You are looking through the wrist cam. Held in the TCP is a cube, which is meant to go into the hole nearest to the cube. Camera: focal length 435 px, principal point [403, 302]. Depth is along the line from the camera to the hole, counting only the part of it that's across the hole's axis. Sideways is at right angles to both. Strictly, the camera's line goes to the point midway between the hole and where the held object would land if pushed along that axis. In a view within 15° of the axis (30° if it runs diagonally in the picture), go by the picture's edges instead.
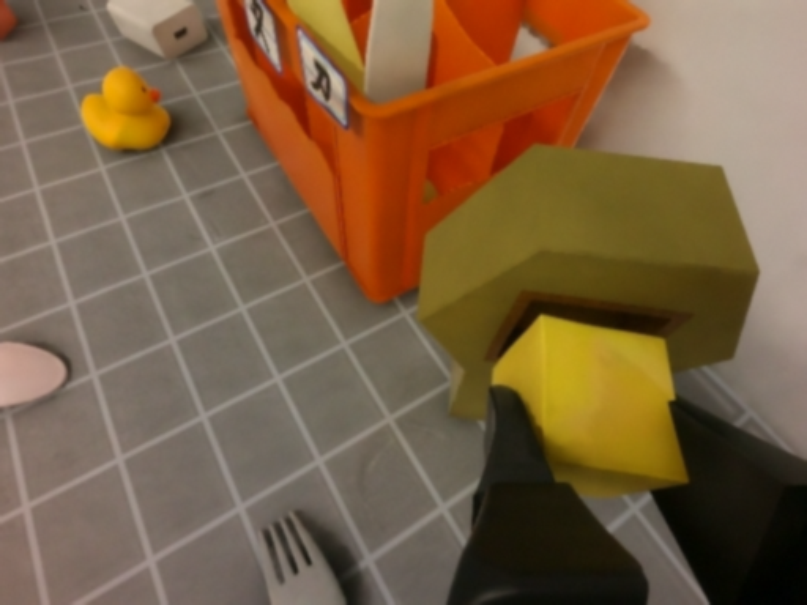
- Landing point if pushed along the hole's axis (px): [568, 328]
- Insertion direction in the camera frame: [0.11, -0.86, 0.50]
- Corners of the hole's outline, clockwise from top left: [531, 299], [678, 317], [607, 371], [494, 358]
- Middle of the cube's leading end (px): [570, 352]
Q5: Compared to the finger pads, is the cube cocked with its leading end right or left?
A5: Right
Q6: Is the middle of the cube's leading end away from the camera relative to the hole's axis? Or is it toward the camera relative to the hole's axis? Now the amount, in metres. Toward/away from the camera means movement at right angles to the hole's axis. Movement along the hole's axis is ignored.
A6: 0.0084 m toward
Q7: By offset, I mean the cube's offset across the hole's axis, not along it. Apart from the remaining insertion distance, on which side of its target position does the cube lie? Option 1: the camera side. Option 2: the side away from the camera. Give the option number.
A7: 1
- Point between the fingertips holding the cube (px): [571, 408]
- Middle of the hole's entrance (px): [574, 340]
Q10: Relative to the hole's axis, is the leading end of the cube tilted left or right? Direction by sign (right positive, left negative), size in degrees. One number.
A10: 0
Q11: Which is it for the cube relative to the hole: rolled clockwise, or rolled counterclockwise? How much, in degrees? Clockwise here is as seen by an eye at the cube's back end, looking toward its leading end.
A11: 7 degrees clockwise
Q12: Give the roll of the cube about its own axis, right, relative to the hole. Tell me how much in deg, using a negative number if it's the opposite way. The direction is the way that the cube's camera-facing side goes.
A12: 7
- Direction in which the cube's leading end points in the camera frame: [0.11, -0.86, 0.51]
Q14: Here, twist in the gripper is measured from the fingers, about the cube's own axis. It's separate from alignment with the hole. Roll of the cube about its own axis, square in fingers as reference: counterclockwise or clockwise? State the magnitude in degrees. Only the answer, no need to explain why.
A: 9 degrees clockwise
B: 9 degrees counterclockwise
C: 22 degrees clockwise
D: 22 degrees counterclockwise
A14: A
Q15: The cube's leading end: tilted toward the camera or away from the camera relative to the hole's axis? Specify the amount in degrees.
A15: 1 degree away
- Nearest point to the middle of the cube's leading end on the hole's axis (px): [577, 363]
